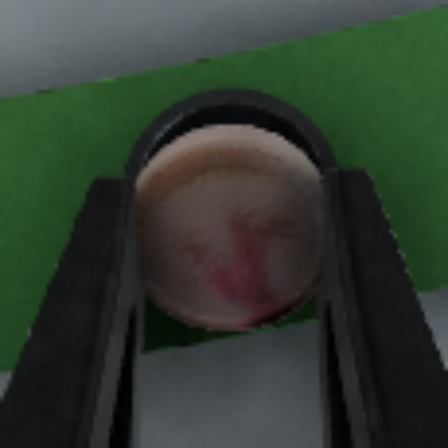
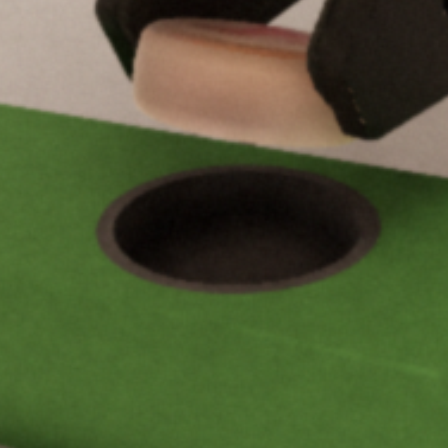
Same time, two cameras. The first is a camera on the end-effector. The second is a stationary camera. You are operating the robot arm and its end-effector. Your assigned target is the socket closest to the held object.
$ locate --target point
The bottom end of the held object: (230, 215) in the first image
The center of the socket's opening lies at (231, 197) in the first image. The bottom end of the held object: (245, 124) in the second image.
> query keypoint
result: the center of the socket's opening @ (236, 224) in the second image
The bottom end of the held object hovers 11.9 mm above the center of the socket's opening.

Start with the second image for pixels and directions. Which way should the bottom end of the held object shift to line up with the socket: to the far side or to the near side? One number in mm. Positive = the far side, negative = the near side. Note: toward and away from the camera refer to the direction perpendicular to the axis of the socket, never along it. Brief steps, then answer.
Leading end at (245, 124), socket at (236, 224)
Gap along the axis ≈ 11.9 mm
Pushed straight in, it lands at (246, 218)
Its miss has a component of 5.8 px to the far side
Scale that way ≈ 3.94 px/mm
Offset = 5.8 / 3.94 = 1.5 mm
=> -1.5
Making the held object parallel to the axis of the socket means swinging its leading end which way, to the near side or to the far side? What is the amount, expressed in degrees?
Far side, 14°
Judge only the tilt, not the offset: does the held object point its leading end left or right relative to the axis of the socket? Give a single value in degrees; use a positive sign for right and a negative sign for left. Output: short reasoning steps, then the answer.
Leading end at (245, 124)
10 mm back along its center line: (260, 35)
If it were straight, that would be at (245, 40)
The difference has a component of 16.0 px right
At about 9.24 px/mm, that's 16.0 / 9.24 = 1.7 mm
Its tail end leans asin(1.7 / 10) = 10° that way, so its leading end points left
=> -10
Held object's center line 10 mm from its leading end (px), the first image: (230, 244)
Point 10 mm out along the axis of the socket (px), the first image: (230, 200)
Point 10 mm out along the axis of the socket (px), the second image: (235, 145)
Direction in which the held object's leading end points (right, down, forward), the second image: [-0.11, 0.94, 0.33]
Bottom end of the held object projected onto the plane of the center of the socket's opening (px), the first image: (231, 209)
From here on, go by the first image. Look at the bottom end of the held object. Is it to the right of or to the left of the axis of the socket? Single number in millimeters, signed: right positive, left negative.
0.0
